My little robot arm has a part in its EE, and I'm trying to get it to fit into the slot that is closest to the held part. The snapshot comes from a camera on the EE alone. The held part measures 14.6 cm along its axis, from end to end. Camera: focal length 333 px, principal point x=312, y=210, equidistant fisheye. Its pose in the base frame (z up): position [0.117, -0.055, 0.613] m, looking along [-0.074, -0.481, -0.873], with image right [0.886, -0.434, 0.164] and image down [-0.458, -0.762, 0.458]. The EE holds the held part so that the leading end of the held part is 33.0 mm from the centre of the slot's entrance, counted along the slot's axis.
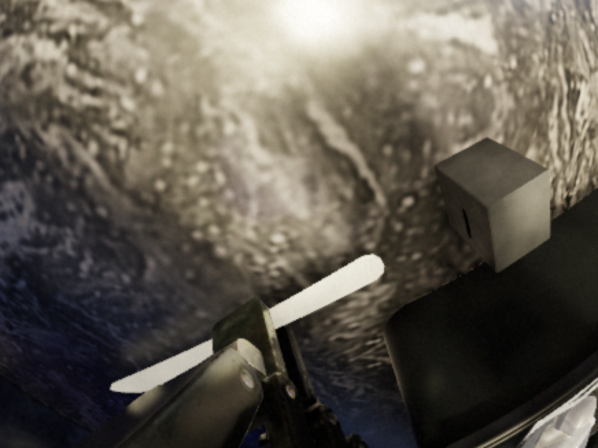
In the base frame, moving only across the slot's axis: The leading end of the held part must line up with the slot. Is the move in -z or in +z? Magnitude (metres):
+z, 0.0024 m
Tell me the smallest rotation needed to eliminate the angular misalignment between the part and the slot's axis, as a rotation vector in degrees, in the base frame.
[0, 1, -6]
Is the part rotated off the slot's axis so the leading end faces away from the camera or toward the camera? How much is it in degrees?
Toward, 4.6°
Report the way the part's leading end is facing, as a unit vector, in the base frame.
[1.00, 0.10, 0.02]
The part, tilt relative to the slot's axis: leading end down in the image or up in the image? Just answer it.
Up
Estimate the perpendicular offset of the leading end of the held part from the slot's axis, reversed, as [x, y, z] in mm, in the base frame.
[0.0, -2.2, 2.4]
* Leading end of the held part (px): x=382, y=260
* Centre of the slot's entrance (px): x=467, y=224
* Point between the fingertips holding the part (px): x=252, y=327
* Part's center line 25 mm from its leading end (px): x=320, y=296
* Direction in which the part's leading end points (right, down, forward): [0.84, -0.52, -0.14]
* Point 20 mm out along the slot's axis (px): x=419, y=251
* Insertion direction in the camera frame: [0.89, -0.46, -0.07]
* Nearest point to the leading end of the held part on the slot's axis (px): x=386, y=269
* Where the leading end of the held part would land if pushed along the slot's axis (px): x=462, y=216
